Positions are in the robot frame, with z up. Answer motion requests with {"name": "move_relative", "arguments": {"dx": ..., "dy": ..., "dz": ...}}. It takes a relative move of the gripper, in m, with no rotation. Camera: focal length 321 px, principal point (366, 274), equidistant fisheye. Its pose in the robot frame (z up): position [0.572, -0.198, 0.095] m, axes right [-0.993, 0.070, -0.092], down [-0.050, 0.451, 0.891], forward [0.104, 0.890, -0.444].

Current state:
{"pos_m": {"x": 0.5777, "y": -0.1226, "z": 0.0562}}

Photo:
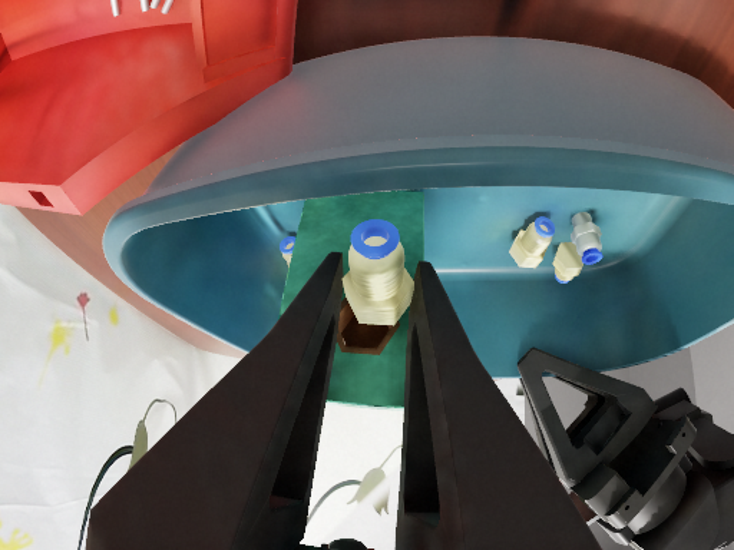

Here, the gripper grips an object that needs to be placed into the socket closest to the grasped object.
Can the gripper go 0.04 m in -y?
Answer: {"name": "move_relative", "arguments": {"dx": 0.0000, "dy": -0.0400, "dz": 0.0000}}
